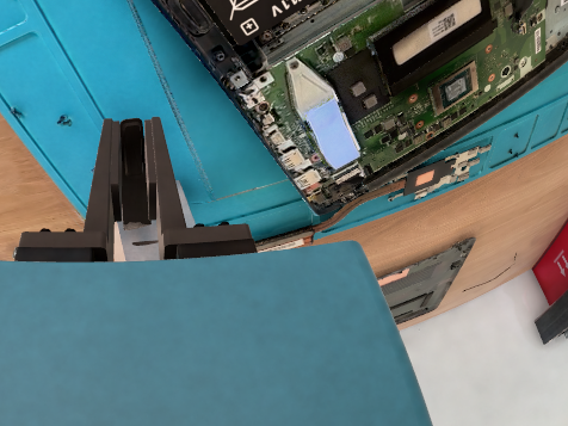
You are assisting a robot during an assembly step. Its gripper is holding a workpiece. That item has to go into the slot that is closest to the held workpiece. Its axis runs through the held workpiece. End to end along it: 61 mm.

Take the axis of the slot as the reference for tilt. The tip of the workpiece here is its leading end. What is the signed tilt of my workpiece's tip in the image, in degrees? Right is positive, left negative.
13°
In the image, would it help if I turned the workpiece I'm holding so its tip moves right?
No
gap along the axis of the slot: 14 mm
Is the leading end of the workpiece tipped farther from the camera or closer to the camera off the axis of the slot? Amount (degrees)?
closer, 17°
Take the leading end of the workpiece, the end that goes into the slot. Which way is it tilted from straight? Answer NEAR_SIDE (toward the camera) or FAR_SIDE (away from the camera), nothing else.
NEAR_SIDE
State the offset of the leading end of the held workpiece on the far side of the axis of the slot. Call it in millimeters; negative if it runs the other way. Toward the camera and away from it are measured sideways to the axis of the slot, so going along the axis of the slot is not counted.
-2
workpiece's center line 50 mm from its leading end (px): (132, 141)
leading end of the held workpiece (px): (137, 228)
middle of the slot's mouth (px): (146, 243)
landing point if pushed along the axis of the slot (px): (134, 242)
